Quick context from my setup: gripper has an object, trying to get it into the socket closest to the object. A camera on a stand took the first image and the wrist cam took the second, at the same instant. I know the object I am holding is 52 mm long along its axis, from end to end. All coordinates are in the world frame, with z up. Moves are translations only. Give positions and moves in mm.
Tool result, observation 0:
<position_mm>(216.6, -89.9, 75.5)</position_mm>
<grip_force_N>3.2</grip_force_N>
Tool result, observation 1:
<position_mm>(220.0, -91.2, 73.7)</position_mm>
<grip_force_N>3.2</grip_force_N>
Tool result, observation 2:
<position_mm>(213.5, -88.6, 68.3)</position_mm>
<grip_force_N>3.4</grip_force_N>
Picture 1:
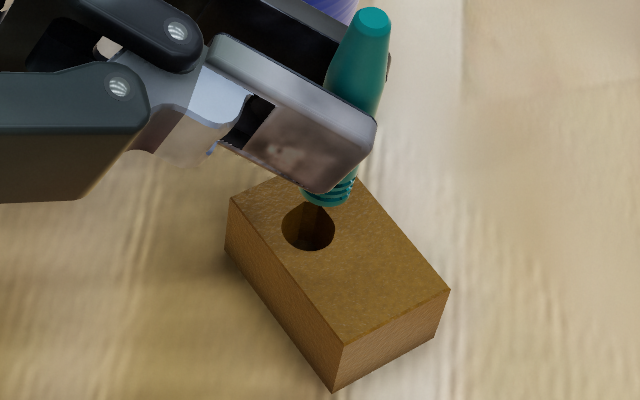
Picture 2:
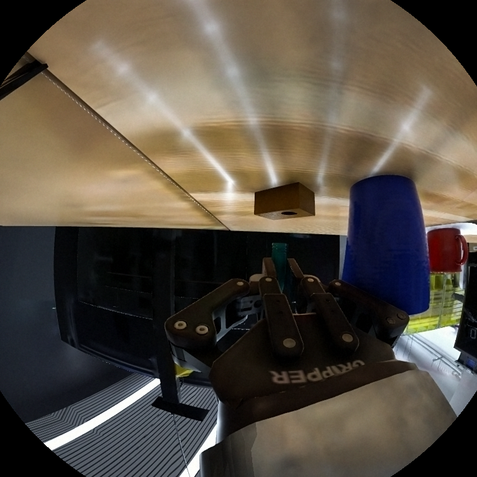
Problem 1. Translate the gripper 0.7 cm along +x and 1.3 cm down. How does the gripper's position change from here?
(7.0, 0.0, -13.0)

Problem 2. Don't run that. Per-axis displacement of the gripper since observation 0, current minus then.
(-3.1, 1.3, -7.2)

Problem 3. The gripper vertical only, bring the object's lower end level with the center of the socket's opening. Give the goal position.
(213.5, -88.6, 42.5)
